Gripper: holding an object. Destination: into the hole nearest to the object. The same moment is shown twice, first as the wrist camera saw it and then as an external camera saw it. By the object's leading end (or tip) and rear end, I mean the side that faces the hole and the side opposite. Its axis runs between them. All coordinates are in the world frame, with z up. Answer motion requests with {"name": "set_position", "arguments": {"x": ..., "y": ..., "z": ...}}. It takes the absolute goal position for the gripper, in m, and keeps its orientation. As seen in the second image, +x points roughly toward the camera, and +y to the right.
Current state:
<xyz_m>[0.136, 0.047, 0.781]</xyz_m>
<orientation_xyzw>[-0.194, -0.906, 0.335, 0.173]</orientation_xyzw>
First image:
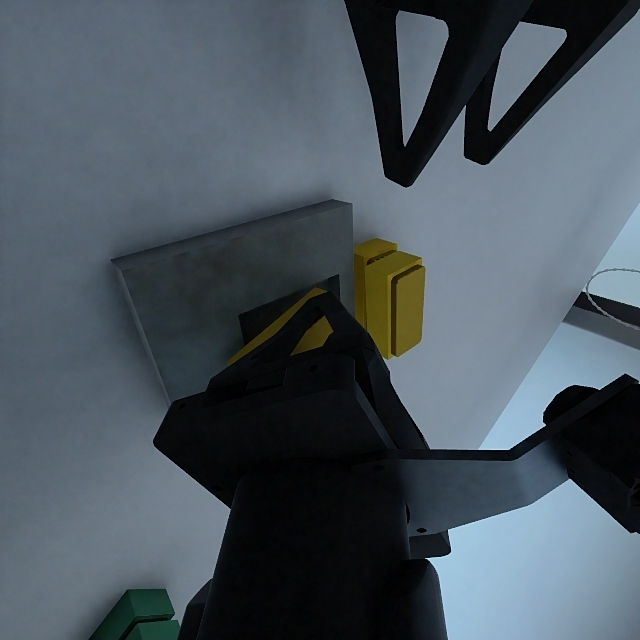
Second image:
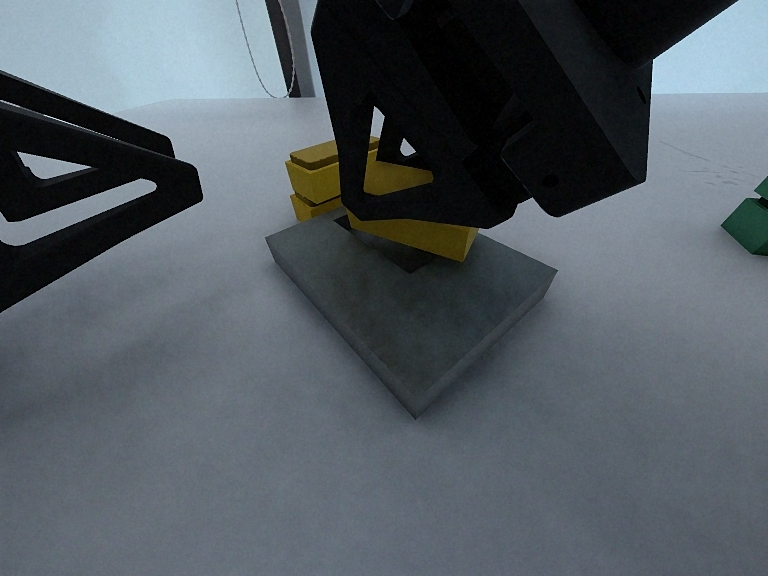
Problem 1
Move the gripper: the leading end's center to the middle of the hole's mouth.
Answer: {"name": "set_position", "arguments": {"x": 0.131, "y": 0.034, "z": 0.774}}
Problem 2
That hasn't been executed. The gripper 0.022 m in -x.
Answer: {"name": "set_position", "arguments": {"x": 0.114, "y": 0.047, "z": 0.781}}
